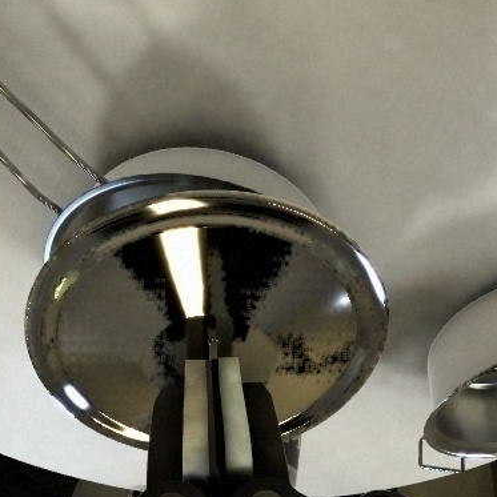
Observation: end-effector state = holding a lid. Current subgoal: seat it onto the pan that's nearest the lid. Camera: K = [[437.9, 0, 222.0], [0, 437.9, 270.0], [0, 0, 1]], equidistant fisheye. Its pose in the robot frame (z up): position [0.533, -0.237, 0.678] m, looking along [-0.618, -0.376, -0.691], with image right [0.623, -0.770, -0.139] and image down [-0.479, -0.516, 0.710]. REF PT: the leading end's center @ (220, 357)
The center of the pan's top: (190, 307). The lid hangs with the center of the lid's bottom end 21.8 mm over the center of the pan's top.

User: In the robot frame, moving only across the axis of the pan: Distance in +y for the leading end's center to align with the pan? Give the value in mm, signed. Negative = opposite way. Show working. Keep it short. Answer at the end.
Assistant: Move right ≈ -11.5 mm, along [0.50, -0.86, 0.00]
Move away from the camera ≈ 8.8 mm, along [-0.86, -0.50, 0.00]
y: -11.5 × -0.86 + 8.8 × -0.5 = 5.5 mm
So: 5.5
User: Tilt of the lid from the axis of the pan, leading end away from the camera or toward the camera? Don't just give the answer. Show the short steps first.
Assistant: If it were straight, the lid would be seen about 58° from end-on
It's seen about 47° from end-on
Its tail end leans 58 - 47 = 11° toward the camera, so its leading end points away from the camera
So: away
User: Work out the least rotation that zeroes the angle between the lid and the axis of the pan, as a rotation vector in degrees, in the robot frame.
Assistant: [-3, -15, 0]
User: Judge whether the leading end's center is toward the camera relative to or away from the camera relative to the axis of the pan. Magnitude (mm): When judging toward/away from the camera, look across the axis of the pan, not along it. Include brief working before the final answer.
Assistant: Leading end at (220, 357), pan at (190, 307)
Gap along the axis ≈ 21.8 mm
Pushed straight on, it lands at (230, 297)
Its miss has a component of 18.0 px toward the camera
Scale that way ≈ 2.04 px/mm
Offset = 18.0 / 2.04 = 8.8 mm
So: toward, 8.8 mm
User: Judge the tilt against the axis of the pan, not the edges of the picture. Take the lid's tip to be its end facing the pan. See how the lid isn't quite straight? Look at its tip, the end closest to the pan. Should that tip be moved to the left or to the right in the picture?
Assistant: Right
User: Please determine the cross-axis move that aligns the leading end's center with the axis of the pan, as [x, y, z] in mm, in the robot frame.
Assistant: [-13.4, 5.5, 0.0]
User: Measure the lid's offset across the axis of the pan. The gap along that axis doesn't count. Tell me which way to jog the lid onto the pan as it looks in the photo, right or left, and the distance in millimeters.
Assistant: Left, 11.5 millimeters
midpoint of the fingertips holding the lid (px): (211, 383)
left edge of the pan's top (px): (44, 274)
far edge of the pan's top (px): (179, 381)
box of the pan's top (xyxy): [43, 172, 351, 386]
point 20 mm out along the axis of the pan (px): (177, 359)
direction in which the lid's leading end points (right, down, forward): [-0.07, -0.58, 0.81]
